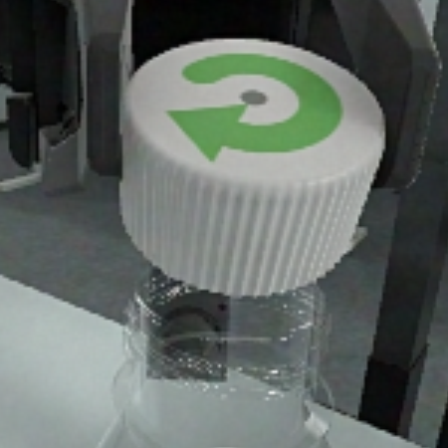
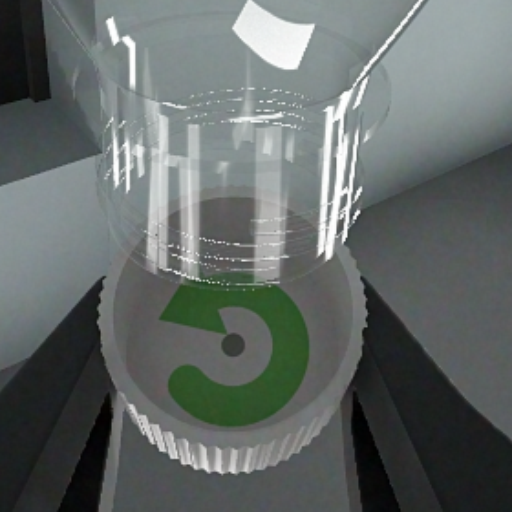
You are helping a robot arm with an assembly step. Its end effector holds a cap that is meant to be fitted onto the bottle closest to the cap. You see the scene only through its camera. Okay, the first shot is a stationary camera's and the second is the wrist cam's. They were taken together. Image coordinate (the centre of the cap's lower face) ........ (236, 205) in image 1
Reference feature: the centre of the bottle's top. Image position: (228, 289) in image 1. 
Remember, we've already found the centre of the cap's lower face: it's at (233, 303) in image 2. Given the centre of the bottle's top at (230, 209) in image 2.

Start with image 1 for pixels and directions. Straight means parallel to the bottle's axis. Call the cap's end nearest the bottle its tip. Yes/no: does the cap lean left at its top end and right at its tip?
no
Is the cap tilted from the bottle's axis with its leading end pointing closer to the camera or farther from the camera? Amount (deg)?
Farther, 25°
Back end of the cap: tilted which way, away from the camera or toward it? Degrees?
Toward the camera, 25°
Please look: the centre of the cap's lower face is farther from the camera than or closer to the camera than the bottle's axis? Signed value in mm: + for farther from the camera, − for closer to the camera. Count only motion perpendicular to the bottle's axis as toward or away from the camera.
+3.2
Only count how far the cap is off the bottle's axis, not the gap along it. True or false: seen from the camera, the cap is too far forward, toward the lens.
False
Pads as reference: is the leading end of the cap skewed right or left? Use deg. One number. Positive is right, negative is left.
+1
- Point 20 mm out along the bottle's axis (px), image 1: (238, 147)
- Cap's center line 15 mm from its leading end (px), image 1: (251, 112)
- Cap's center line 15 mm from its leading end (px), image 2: (232, 344)
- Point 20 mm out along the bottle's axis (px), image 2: (226, 336)
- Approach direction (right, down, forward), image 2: [0.05, -0.88, -0.47]
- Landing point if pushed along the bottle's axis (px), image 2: (236, 226)
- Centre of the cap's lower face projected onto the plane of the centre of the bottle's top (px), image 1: (231, 280)
